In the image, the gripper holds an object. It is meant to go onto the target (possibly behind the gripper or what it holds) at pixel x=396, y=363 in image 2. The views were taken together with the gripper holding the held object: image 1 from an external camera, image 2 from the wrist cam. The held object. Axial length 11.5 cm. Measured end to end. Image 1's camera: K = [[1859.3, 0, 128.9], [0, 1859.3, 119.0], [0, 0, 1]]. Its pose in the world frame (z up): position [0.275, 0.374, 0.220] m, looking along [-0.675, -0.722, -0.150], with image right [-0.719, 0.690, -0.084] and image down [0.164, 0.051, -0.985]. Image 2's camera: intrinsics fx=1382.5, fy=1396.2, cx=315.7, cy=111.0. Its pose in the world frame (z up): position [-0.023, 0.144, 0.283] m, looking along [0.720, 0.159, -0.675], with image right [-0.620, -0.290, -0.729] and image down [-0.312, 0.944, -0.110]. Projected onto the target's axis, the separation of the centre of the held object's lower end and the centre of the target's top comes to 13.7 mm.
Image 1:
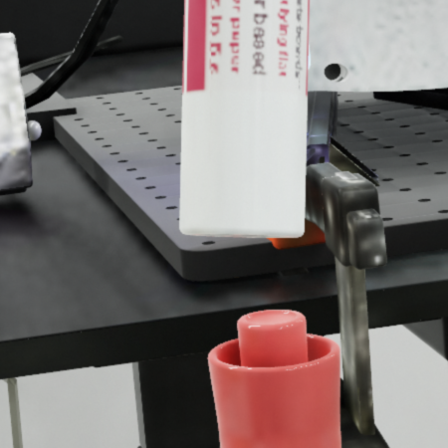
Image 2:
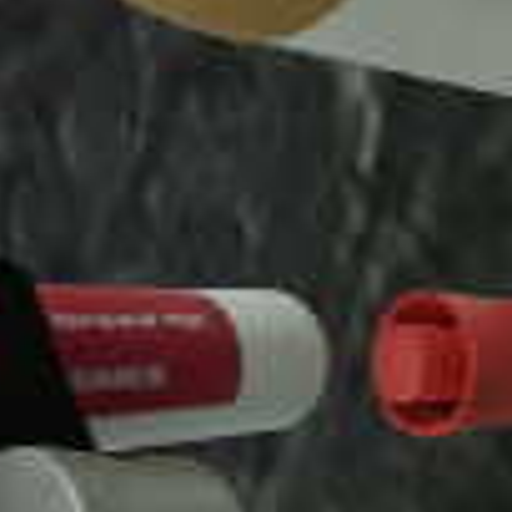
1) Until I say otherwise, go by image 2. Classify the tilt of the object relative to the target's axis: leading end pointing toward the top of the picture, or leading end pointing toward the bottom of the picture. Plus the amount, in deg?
up, 1.3°
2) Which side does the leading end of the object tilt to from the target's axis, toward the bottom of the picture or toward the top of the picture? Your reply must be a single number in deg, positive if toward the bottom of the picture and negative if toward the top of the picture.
-1.3
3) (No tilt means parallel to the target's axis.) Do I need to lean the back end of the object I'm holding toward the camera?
No.
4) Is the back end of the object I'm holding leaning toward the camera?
Yes.
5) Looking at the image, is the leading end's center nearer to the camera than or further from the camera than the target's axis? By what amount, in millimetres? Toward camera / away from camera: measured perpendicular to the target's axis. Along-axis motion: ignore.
further, 8.4 mm
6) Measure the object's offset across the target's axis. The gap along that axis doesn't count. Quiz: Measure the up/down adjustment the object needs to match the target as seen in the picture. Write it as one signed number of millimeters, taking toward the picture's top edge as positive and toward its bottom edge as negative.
-0.8 mm
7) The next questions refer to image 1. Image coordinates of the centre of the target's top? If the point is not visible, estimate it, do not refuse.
(271, 317)
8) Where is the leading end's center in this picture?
(241, 235)
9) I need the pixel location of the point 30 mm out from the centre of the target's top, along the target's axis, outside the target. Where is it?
(255, 107)
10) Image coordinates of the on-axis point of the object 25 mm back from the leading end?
(245, 52)
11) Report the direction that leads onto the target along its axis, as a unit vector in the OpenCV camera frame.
[0.08, 0.99, 0.15]
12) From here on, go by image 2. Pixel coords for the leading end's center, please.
(273, 359)
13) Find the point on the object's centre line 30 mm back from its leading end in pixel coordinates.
(119, 367)
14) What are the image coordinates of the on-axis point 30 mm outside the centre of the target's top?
(214, 367)
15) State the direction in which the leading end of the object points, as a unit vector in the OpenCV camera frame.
[0.53, 0.12, 0.84]
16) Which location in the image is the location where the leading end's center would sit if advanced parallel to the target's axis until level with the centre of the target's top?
(350, 358)
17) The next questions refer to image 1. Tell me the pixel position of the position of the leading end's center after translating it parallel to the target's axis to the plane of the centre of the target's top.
(249, 333)
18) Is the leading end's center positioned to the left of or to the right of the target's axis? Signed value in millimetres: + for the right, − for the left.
-3.2
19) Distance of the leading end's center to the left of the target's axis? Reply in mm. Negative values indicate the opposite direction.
3.2
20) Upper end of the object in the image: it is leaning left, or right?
right
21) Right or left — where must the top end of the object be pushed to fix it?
It must be pushed to the left.
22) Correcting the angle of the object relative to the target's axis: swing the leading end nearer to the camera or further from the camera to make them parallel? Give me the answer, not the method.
further
